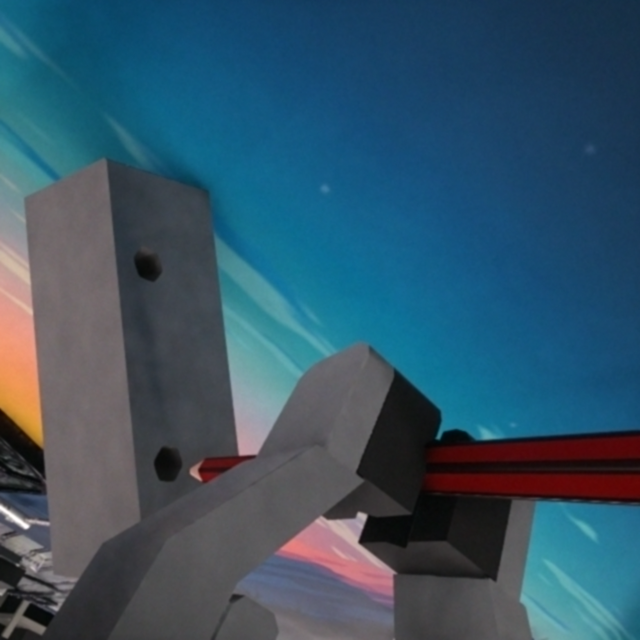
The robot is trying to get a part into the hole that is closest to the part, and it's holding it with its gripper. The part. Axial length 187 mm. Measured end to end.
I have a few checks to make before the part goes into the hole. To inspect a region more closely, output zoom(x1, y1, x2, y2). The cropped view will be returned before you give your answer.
zoom(150, 360, 320, 530)
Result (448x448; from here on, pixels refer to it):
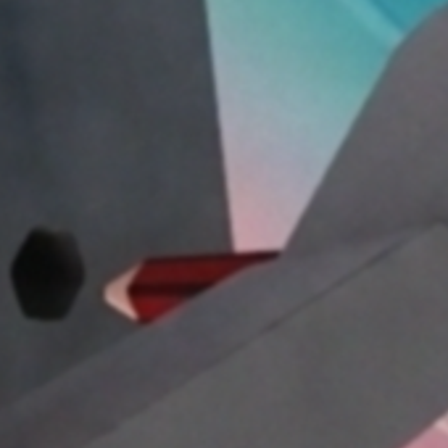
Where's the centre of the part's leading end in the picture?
(101, 292)
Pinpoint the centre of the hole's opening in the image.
(48, 273)
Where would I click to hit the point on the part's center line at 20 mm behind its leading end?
(164, 292)
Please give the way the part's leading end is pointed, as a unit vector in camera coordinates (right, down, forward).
[-0.51, 0.23, 0.83]
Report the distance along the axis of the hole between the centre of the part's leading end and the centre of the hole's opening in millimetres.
8.4 mm
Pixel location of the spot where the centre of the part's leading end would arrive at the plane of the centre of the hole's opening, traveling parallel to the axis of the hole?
(48, 294)
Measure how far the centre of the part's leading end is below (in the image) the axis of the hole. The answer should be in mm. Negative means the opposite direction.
+2.3
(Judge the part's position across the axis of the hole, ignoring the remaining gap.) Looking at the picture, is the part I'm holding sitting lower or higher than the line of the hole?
lower
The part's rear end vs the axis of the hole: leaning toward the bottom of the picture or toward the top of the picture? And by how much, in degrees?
0 degrees
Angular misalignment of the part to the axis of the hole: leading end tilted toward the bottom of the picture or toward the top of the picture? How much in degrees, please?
0 degrees
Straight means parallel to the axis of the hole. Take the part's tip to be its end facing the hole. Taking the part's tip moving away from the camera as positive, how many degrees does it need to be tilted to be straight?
-27°
